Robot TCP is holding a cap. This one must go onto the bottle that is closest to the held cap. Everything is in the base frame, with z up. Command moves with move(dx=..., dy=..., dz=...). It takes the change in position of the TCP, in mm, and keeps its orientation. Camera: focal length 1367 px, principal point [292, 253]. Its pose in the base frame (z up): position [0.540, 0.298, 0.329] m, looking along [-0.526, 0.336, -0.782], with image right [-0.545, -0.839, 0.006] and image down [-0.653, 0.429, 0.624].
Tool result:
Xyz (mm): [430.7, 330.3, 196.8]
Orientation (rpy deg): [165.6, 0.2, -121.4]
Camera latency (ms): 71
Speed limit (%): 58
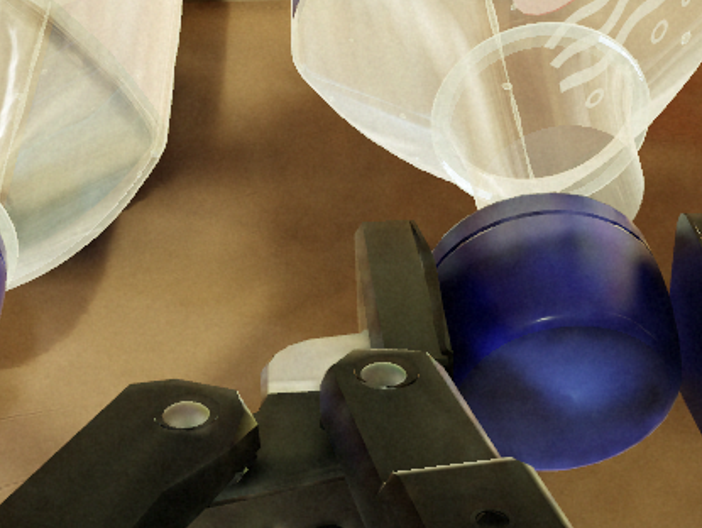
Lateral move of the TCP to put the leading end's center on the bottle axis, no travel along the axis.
move(dx=0.1, dy=-6.2, dz=0.0)
